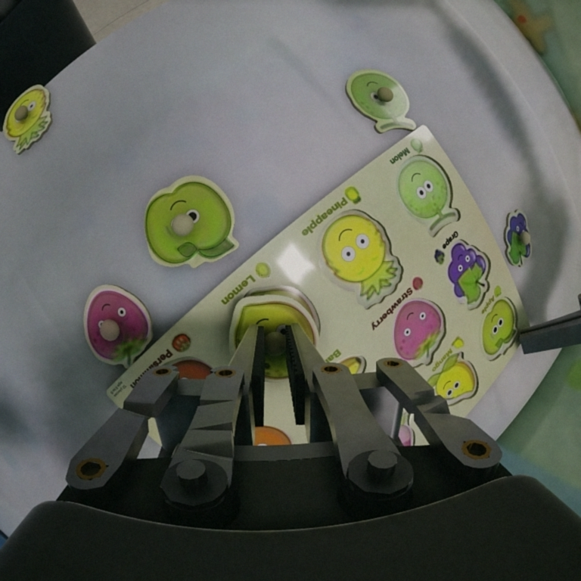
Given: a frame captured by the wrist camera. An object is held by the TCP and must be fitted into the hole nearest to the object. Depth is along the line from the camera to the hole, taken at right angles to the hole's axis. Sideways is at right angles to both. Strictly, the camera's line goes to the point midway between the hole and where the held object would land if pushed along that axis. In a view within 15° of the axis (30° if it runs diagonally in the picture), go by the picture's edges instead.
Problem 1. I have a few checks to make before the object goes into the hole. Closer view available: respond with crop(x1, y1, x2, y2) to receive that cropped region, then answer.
crop(160, 270, 360, 470)
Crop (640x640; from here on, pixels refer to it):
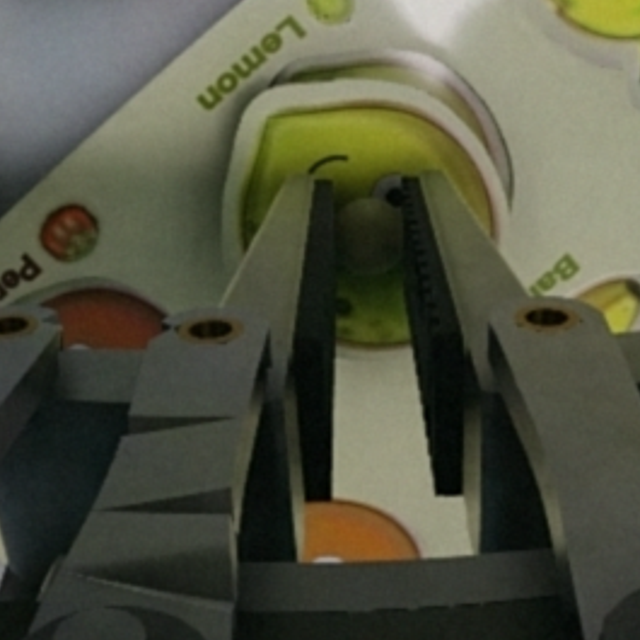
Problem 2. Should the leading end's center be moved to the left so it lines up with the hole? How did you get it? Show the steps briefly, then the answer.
Leading end at [366, 221], hole at [383, 190]
Gap along the axis ≈ 12.5 mm
Pushed straight in, it lands at [357, 205]
Its miss has a component of 29.9 px to the left
Scale that way ≈ 5.34 px/mm
Offset = 29.9 / 5.34 = 5.6 mm
So: no
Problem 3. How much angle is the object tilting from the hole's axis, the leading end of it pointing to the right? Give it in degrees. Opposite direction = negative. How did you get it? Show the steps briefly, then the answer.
Leading end at [366, 221]
10 mm back along its center line: [367, 238]
If it were straight, that would be at [374, 236]
The difference has a component of 6.8 px to the left
At about 6.12 px/mm, that's 6.8 / 6.12 = 1.1 mm
Its back end leans asin(1.1 / 10) = 6° that way, so its leading end points to the right
So: 6
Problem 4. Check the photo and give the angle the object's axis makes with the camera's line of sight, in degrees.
16
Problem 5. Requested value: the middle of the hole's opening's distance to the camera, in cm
17.1 cm
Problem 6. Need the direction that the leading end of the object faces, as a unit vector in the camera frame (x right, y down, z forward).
[-0.08, -0.11, 0.99]
